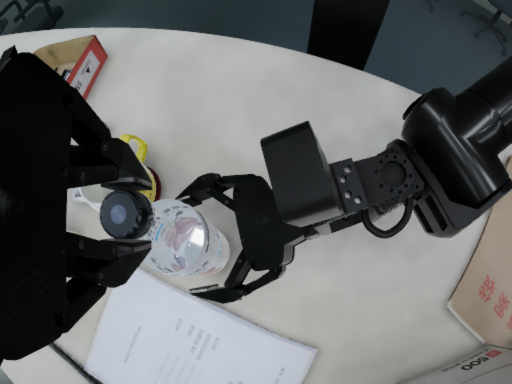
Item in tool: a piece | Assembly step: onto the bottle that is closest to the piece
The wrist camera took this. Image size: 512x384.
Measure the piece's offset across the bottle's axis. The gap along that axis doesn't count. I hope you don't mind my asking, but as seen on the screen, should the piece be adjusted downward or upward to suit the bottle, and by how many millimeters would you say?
Downward, 3.5 mm
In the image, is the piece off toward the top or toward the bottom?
Top
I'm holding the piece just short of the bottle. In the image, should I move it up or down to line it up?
down
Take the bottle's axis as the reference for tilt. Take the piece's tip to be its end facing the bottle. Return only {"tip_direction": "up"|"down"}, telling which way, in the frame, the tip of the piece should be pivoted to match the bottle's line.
{"tip_direction": "down"}
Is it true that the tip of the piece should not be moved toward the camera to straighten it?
No
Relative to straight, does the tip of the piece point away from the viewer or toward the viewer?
away
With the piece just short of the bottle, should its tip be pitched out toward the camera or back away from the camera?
Out toward the camera
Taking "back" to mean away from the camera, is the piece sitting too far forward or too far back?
too far back
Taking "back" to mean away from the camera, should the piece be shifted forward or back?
forward
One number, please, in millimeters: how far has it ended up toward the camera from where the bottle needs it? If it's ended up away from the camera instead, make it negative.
-6.5 mm
